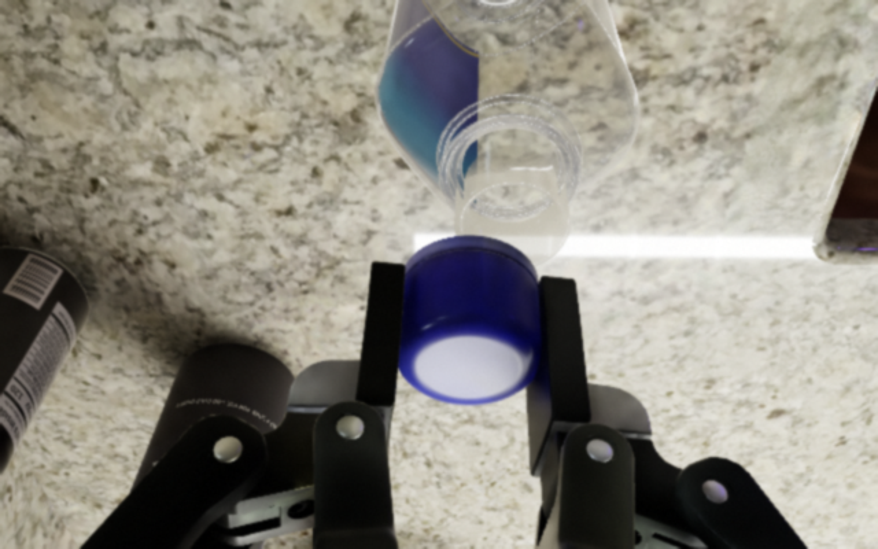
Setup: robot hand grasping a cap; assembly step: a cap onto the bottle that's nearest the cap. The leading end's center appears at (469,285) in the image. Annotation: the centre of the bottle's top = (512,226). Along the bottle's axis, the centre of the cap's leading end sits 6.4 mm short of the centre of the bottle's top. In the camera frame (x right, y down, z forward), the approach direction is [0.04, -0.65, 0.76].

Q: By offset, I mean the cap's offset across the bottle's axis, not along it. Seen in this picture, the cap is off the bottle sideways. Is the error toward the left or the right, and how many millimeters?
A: Toward the left, 10 mm
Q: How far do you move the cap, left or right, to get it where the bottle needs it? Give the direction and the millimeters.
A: 10 mm right
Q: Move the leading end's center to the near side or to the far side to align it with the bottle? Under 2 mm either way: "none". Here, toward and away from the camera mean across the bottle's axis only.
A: Near side
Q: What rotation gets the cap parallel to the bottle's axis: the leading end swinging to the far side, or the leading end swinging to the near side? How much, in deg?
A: 4.7° to the far side
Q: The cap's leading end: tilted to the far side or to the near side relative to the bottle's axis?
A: Near side
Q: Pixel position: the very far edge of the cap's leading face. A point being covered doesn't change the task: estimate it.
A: (470,330)
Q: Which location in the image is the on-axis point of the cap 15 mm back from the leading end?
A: (468,337)
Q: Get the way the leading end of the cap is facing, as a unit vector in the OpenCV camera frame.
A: [0.03, -0.71, 0.70]
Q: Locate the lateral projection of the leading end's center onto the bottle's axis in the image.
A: (513,245)
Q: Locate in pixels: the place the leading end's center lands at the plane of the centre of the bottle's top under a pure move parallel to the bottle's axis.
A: (469,266)
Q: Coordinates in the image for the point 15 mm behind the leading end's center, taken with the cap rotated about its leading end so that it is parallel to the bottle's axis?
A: (468,333)
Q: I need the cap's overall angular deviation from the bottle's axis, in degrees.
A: 4.7
